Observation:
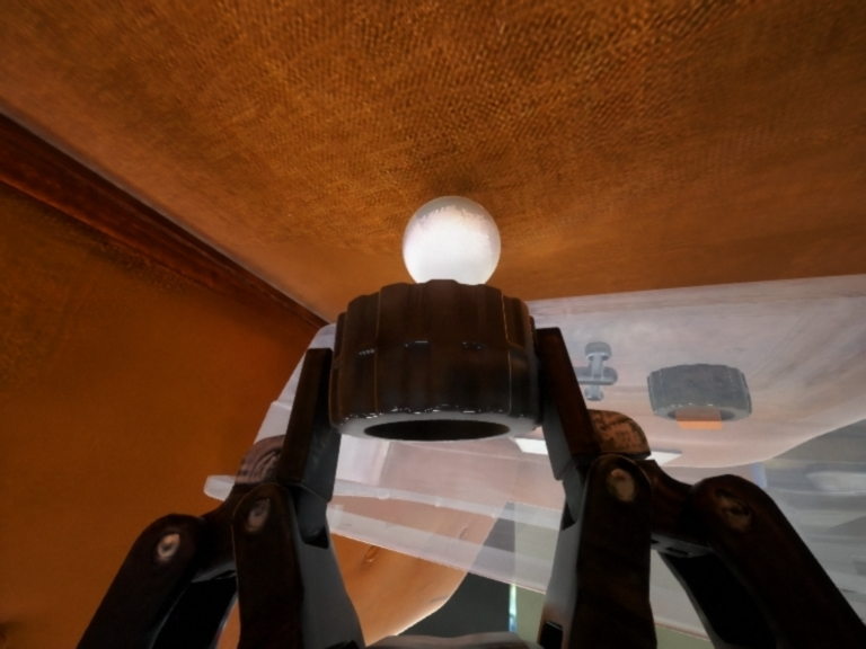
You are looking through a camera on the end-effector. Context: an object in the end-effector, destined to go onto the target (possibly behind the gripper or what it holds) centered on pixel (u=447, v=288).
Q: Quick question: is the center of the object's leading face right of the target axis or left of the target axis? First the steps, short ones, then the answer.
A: Leading end at [435, 330], target at [447, 288]
Gap along the axis ≈ 17.8 mm
Pushed straight on, it lands at [440, 283]
Its miss has a component of 7.6 px left
Scale that way ≈ 2.86 px/mm
Offset = 7.6 / 2.86 = 2.7 mm
Final answer: Left
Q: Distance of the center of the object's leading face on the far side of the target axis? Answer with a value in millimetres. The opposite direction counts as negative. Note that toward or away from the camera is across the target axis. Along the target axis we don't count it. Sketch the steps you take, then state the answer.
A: Leading end at [435, 330], target at [447, 288]
Gap along the axis ≈ 17.8 mm
Pushed straight on, it lands at [440, 283]
Its miss has a component of 4.0 px toward the camera
Scale that way ≈ 1.55 px/mm
Offset = 4.0 / 1.55 = 2.6 mm
Final answer: -2.6
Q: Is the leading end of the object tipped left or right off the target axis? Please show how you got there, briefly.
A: Leading end at [435, 330]
30 mm back along its center line: [436, 426]
If it were straight, that would be at [425, 425]
The difference has a component of 11.4 px right
At about 3.54 px/mm, that's 11.4 / 3.54 = 3.2 mm
Its back end leans asin(3.2 / 30) = 6° that way, so its leading end points left
Final answer: Left
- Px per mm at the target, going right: 2.8
